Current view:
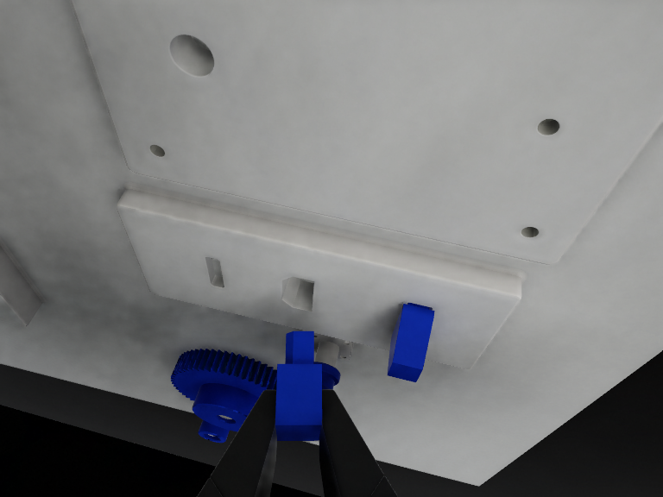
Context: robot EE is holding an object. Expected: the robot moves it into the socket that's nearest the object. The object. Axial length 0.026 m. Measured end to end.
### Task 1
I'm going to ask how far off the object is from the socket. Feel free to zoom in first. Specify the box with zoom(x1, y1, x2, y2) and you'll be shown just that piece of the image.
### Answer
zoom(200, 220, 440, 460)
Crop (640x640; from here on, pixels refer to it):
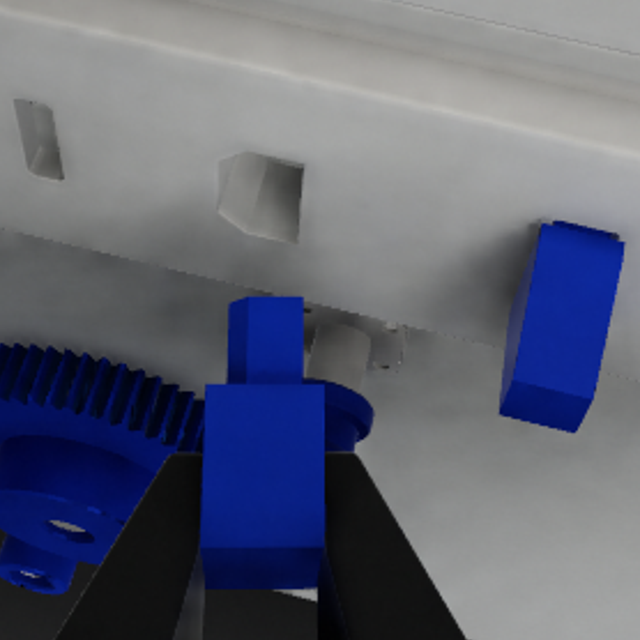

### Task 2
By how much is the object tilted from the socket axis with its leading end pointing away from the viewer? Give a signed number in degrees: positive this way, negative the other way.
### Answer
-3.7

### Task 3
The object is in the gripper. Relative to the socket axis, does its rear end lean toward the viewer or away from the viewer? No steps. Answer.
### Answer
Away

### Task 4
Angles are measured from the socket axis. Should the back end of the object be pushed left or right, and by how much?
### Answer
Left, 14.6°

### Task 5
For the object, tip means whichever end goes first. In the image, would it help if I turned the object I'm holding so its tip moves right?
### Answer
Yes

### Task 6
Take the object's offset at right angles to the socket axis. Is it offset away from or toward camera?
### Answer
Toward
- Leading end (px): [265, 323]
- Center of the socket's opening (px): [258, 197]
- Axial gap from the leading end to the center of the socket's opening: 16 mm
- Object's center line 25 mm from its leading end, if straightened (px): [201, 543]
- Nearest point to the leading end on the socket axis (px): [221, 315]
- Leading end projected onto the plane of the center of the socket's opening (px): [300, 204]
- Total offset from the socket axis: 5 mm
